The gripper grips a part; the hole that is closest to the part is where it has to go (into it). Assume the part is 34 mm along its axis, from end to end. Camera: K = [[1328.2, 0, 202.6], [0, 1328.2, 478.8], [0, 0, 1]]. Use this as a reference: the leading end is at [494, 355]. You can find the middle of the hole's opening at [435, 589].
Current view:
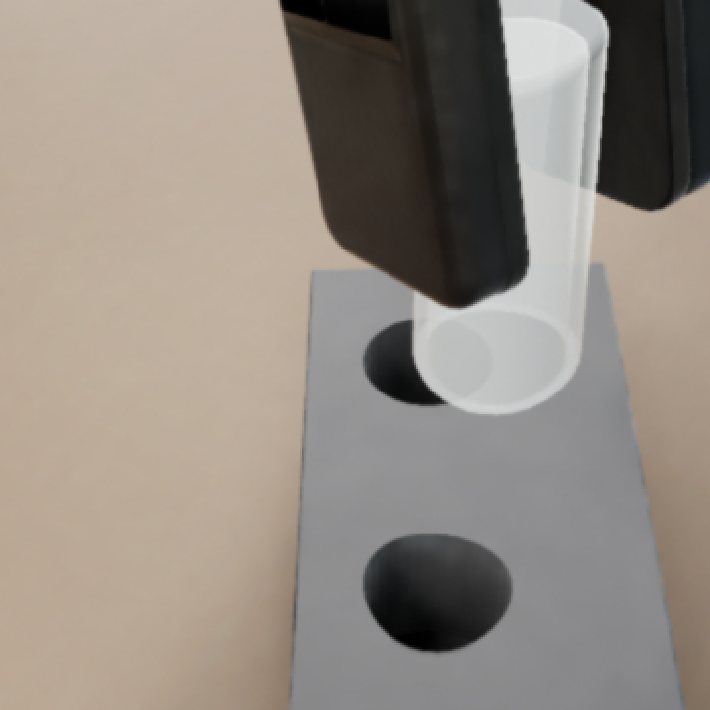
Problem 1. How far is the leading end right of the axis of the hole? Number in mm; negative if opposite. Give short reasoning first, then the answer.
Leading end at [494, 355], hole at [435, 589]
Gap along the axis ≈ 39.4 mm
Pushed straight in, it lands at [475, 600]
Its miss has a component of 39.9 px right
Scale that way ≈ 8.57 px/mm
Offset = 39.9 / 8.57 = 4.7 mm
Answer: 4.7
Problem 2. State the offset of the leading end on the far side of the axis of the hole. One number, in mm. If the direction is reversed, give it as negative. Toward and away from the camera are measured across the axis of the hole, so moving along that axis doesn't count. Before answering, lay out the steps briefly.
Leading end at [494, 355], hole at [435, 589]
Gap along the axis ≈ 39.4 mm
Pushed straight in, it lands at [475, 600]
Its miss has a component of 8.7 px towards the camera
Scale that way ≈ 6.72 px/mm
Offset = 8.7 / 6.72 = 1.3 mm
Answer: -1.3
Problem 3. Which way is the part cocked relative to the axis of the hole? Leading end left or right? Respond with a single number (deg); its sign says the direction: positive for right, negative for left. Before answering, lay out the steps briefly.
Leading end at [494, 355]
30 mm back along its center line: [509, 80]
If it were straight, that would be at [517, 78]
The difference has a component of 7.8 px left
At about 12.83 px/mm, that's 7.8 / 12.83 = 0.6 mm
Its tail end leans asin(0.6 / 30) = 1° that way, so its leading end points right
Answer: 1
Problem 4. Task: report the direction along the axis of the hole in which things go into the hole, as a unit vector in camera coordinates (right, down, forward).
[0.10, 0.67, 0.74]
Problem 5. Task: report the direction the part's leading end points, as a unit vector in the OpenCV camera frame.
[0.12, 0.66, 0.74]
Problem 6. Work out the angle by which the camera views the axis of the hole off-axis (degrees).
37
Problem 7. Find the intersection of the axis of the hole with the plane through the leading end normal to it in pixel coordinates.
[446, 344]
